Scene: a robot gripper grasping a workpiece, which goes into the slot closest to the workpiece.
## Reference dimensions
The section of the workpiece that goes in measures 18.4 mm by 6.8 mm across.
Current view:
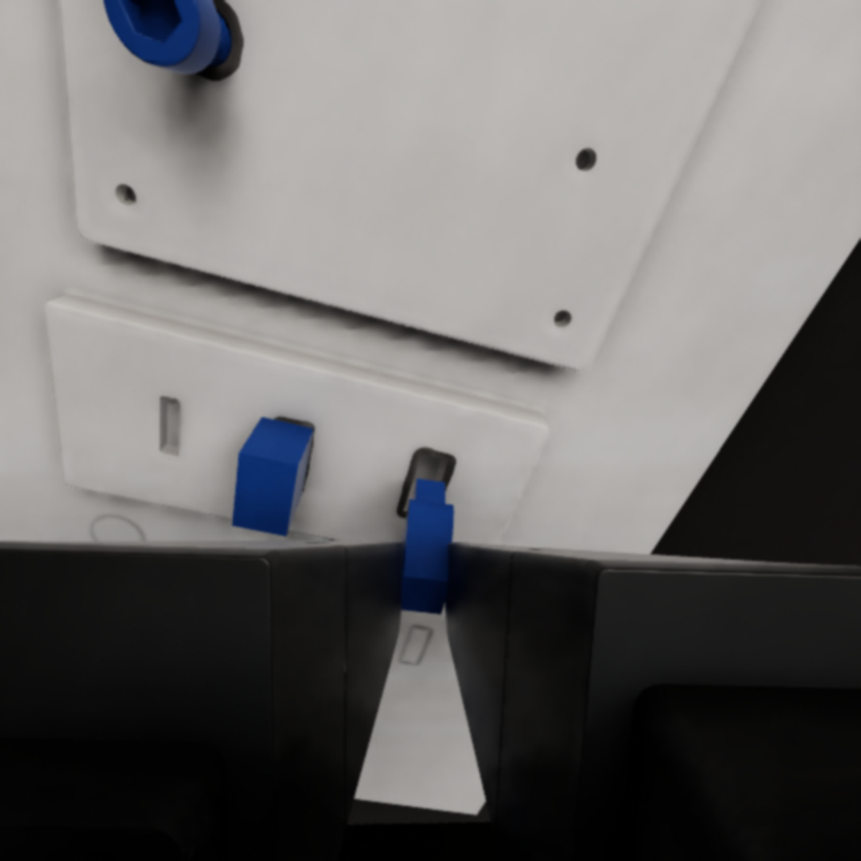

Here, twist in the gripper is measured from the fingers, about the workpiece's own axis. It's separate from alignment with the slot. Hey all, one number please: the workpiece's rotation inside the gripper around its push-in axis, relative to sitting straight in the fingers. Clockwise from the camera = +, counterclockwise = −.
8°
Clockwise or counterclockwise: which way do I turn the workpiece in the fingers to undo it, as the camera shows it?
counterclockwise
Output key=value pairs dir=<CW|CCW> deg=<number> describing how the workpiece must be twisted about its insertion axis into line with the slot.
dir=CW deg=6
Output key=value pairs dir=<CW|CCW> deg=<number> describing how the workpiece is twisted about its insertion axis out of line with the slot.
dir=CCW deg=6
